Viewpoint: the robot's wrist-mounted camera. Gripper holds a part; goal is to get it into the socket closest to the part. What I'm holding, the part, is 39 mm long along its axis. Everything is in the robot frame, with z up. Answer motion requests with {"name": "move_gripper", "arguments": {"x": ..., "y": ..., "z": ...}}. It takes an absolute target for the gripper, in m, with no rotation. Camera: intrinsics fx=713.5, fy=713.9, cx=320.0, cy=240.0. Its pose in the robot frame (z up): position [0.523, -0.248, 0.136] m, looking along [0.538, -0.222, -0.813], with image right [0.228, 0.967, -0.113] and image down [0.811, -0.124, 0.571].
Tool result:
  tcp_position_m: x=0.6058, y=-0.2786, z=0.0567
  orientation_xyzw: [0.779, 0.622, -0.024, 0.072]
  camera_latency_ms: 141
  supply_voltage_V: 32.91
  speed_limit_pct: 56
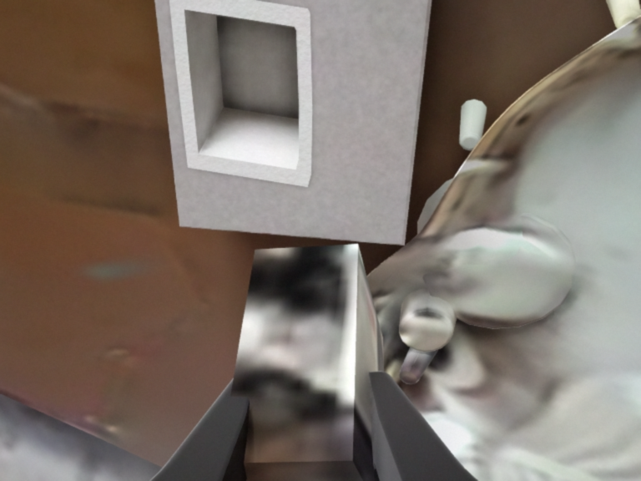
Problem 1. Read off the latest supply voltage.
32.91 V

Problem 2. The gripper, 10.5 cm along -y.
{"name": "move_gripper", "arguments": {"x": 0.6058, "y": -0.3836, "z": 0.0567}}

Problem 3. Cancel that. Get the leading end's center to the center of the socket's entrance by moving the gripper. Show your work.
Now at x=0.6058, y=-0.2786, z=0.0567
Move by x=-0.0288, y=-0.0127, z=-0.0302
x: 0.6058 - 0.0288 = 0.5770
y: -0.2786 - 0.0127 = -0.2913
z: 0.0567 - 0.0302 = 0.0265
=> {"name": "move_gripper", "arguments": {"x": 0.5770, "y": -0.2913, "z": 0.0265}}
